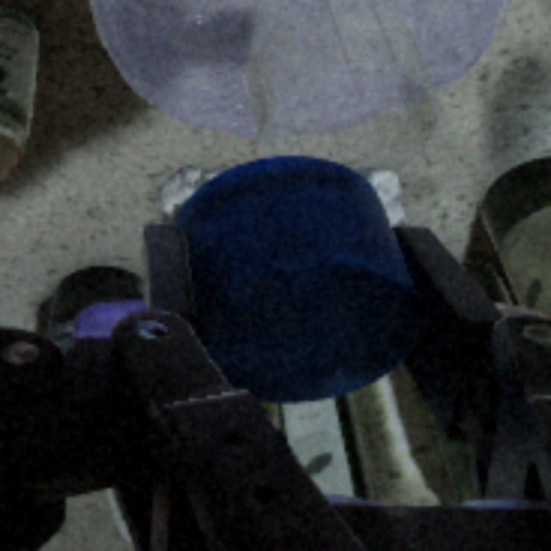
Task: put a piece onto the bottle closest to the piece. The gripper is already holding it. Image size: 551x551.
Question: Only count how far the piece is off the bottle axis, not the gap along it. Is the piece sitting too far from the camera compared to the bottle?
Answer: Yes
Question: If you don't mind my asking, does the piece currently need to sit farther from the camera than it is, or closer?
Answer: closer
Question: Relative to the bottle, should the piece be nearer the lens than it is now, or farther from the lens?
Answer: Nearer
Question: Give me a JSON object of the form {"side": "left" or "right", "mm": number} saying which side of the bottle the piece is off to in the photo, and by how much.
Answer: {"side": "left", "mm": 18.8}
